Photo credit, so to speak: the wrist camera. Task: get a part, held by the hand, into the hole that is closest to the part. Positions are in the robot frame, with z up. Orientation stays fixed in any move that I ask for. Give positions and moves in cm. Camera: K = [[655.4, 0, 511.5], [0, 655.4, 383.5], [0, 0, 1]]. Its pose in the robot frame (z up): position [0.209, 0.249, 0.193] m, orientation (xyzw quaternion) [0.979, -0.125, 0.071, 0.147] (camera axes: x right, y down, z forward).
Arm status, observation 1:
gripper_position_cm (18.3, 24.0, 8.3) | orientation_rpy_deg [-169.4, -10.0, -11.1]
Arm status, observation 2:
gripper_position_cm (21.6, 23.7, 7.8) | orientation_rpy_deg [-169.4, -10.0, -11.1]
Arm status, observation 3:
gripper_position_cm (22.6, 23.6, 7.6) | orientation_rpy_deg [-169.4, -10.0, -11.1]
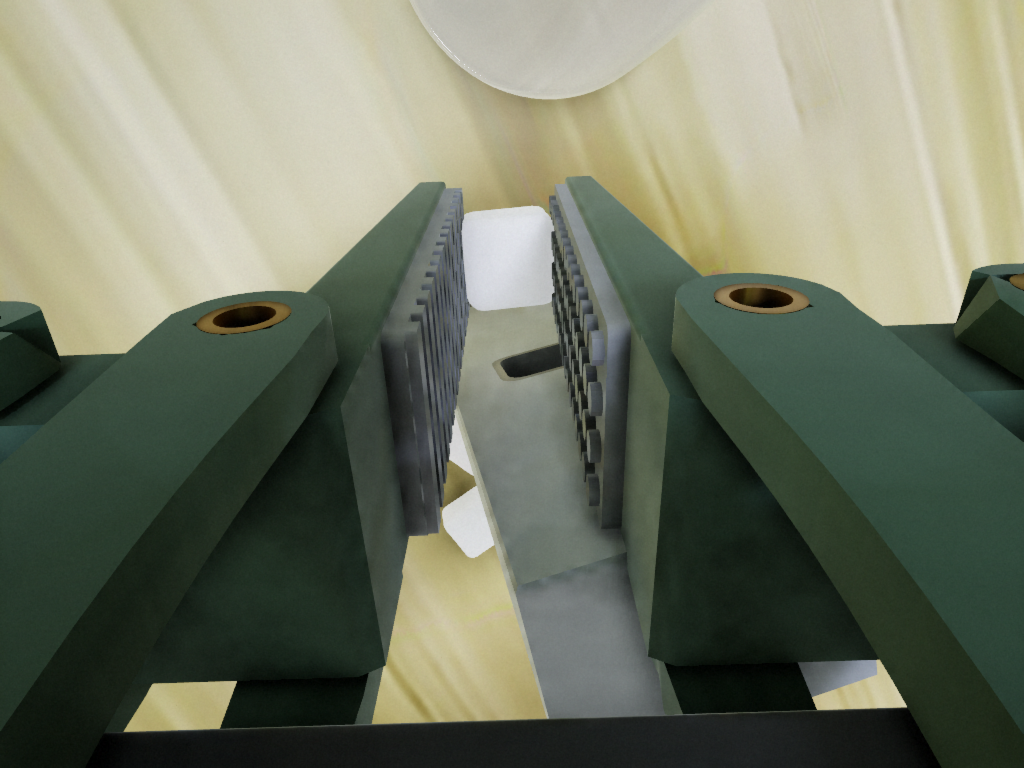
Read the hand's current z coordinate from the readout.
7.6

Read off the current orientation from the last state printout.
[-169.4, -10.0, -11.1]

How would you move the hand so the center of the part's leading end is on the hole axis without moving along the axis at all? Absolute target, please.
(23.1, 23.6, 7.5)
